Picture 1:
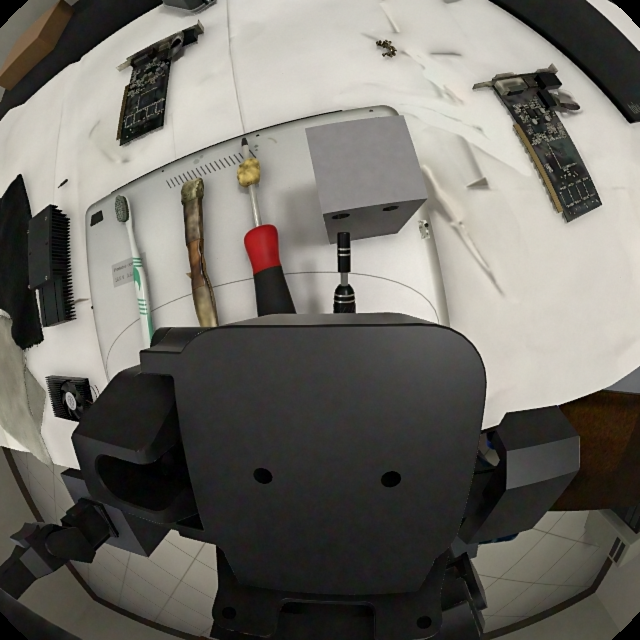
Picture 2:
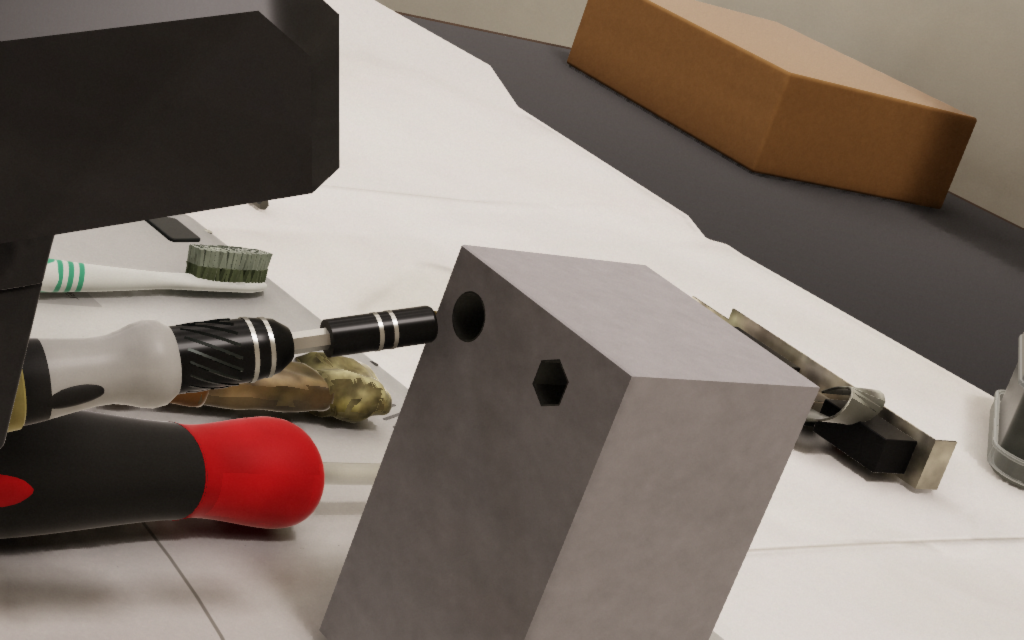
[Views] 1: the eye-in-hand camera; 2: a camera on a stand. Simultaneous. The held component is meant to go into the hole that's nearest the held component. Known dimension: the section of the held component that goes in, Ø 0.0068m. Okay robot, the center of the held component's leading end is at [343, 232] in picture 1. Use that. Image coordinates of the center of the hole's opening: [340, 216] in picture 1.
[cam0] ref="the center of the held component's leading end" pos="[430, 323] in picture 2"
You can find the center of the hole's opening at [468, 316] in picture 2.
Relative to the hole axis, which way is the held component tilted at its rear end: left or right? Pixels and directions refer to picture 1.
Left
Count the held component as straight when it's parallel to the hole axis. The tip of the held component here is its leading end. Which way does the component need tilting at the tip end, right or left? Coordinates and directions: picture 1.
Left
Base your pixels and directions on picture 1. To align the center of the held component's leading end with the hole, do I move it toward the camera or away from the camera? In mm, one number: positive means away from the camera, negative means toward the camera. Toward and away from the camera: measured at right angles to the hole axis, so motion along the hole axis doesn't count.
-2
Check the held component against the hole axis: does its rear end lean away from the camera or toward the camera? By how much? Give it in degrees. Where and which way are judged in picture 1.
Away, 17°
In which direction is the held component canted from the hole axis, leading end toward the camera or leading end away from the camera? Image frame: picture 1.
Toward
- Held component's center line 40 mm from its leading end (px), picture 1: [344, 310]
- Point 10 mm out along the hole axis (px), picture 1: [344, 236]
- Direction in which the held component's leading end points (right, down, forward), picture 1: [-0.03, -0.93, -0.36]
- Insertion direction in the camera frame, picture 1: [-0.18, -0.98, -0.06]
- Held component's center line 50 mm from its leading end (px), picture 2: [153, 363]
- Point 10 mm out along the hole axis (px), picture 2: [424, 313]
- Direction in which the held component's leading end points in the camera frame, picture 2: [0.89, -0.13, 0.43]
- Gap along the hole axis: 8 mm
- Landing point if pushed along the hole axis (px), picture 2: [464, 326]
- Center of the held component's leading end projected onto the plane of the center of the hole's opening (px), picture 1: [340, 217]
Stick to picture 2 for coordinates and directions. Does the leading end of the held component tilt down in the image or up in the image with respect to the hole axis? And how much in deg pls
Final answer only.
Up, 12°
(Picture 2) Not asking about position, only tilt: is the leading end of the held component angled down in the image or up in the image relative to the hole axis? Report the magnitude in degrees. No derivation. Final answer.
Up, 12°
